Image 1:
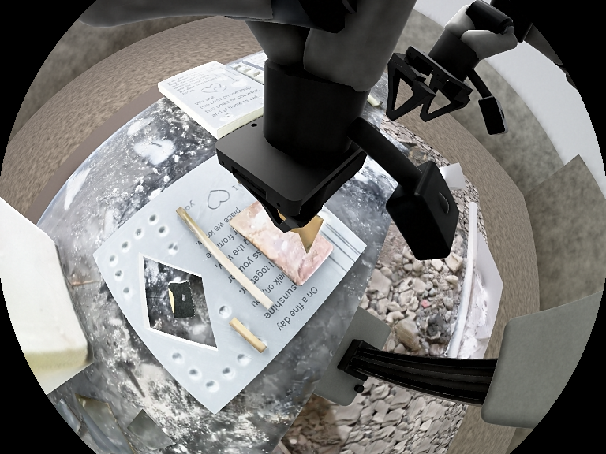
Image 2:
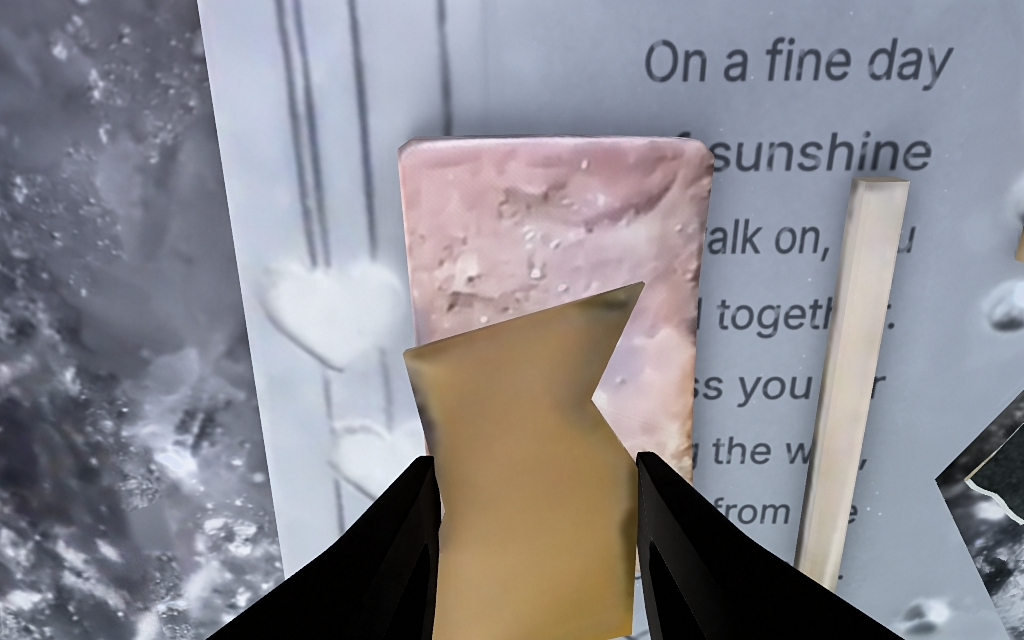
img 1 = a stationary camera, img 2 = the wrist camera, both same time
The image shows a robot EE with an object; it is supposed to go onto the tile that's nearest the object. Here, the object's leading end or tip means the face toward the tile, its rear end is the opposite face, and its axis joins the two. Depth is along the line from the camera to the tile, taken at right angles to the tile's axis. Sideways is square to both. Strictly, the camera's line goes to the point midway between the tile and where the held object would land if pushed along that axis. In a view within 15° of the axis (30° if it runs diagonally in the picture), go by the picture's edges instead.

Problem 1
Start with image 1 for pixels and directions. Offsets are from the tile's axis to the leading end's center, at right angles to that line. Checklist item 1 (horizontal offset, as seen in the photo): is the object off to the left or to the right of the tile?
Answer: Right

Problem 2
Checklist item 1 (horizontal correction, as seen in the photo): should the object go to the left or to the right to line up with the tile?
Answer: Left

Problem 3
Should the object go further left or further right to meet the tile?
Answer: left

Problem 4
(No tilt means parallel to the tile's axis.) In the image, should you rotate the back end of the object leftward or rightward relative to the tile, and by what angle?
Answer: Leftward, 9°

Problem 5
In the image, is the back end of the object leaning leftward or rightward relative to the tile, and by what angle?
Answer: Rightward, 9°

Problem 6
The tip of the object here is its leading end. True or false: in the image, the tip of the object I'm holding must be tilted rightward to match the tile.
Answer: True

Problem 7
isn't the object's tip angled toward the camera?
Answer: no

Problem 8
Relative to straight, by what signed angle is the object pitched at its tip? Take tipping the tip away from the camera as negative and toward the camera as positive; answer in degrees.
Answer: -3°

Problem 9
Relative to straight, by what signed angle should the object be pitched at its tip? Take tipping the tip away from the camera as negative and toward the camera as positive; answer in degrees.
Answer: +3°

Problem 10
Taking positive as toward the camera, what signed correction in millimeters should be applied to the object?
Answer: +9.7 mm

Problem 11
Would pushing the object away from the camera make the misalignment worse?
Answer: Yes
